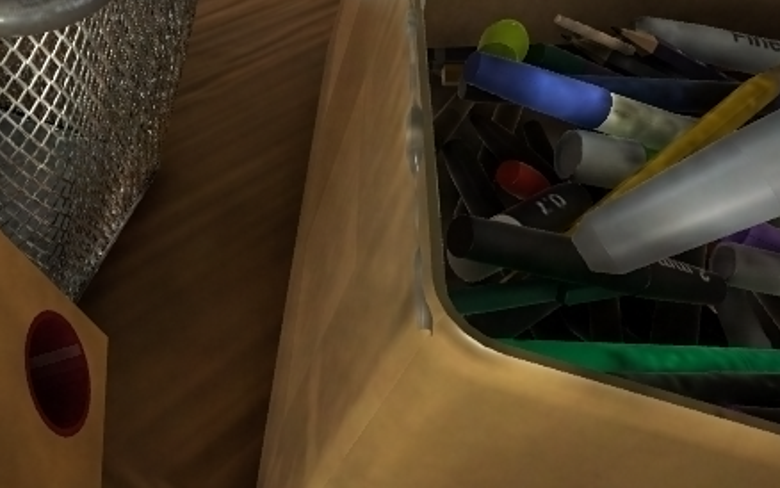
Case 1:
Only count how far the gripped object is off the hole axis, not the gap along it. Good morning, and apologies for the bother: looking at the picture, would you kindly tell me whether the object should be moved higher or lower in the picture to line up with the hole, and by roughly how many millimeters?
Higher, by 4.2 mm
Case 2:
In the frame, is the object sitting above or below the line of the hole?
Below
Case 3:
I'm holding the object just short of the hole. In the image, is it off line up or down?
down
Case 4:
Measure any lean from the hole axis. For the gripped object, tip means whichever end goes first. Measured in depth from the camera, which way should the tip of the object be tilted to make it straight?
Toward the camera
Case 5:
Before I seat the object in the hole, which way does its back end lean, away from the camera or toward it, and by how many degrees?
Toward the camera, by 10 degrees.
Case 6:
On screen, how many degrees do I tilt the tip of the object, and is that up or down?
9°, up
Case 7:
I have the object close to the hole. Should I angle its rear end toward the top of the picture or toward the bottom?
Bottom
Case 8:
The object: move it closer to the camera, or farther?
Closer
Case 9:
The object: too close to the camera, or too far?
Too far
